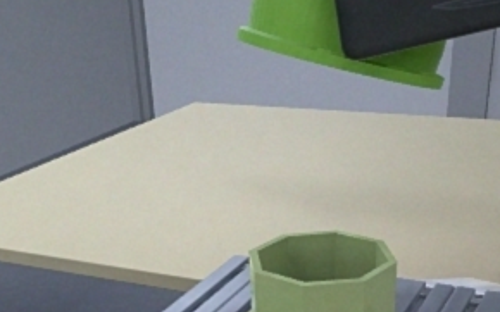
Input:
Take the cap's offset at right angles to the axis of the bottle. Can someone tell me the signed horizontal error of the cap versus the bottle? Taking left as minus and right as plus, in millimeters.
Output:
+2.5 mm
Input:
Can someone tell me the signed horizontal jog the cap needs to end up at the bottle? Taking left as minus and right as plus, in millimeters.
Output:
-2.5 mm
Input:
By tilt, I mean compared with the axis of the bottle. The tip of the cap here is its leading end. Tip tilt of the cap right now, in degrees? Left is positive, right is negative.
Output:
+14°
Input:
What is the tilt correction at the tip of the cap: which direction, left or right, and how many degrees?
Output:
Right, 14°
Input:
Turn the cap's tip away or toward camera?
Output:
away
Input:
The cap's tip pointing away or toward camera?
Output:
toward
